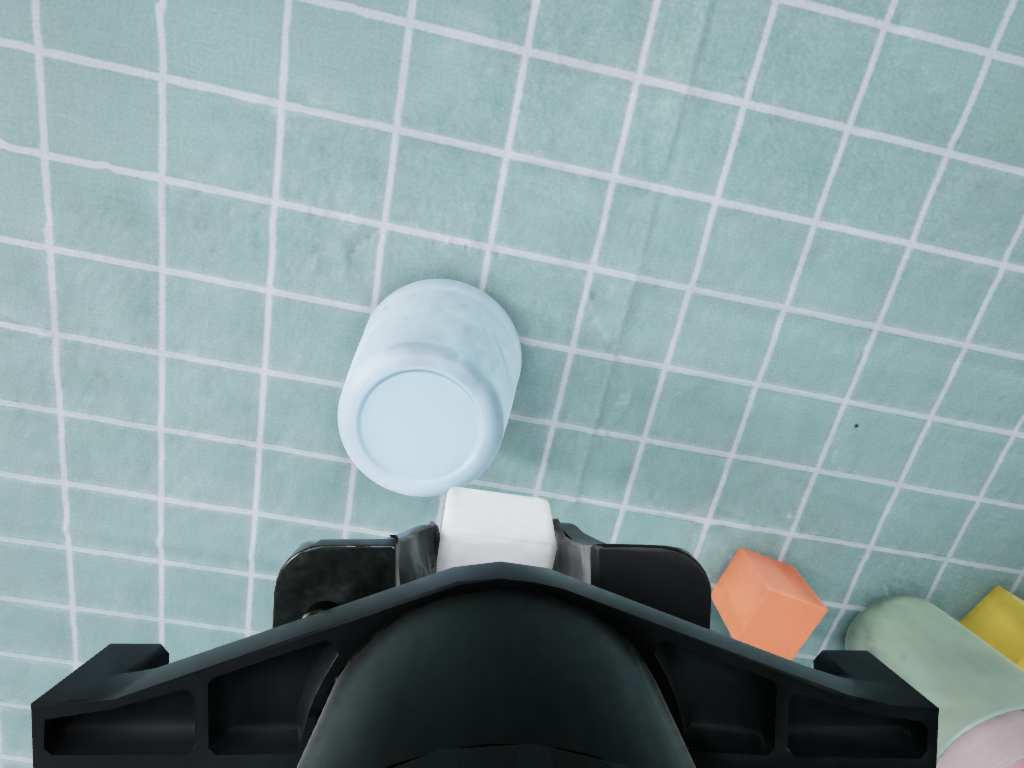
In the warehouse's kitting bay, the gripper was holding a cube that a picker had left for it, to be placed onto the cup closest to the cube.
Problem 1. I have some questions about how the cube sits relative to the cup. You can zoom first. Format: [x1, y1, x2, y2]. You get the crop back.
[200, 250, 710, 760]
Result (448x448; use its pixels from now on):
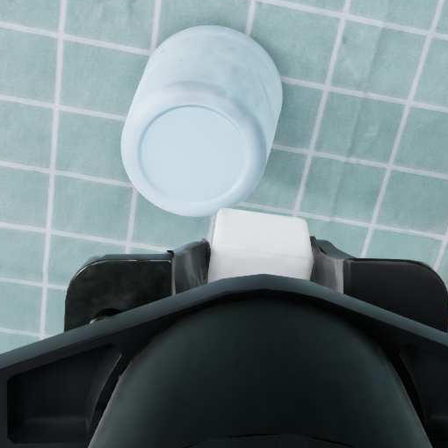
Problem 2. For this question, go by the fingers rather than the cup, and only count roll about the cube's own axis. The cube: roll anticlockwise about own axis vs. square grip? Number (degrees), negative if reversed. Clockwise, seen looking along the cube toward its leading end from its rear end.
-8
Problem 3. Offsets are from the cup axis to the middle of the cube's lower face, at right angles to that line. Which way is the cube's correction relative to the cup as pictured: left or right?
Left
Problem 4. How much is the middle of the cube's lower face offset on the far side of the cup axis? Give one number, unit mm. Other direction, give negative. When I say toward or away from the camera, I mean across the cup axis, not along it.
28.5
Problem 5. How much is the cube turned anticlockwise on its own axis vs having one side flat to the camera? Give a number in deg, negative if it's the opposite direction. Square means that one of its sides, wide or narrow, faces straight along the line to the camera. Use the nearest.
-9
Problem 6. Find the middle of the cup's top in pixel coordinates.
[193, 156]
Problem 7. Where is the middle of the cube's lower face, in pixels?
[256, 249]
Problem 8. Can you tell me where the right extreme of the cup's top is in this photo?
[262, 165]
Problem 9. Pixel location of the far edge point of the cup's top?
[186, 217]
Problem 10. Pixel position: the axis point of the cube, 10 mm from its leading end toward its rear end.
[256, 265]
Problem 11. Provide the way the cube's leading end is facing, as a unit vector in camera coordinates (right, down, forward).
[-0.03, -0.33, 0.94]
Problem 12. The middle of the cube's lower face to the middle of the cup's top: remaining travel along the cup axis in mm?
14.8 mm
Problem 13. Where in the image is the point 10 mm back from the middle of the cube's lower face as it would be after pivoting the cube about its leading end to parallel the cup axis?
[256, 265]
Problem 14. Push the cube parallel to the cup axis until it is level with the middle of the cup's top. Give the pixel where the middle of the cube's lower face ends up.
[256, 228]
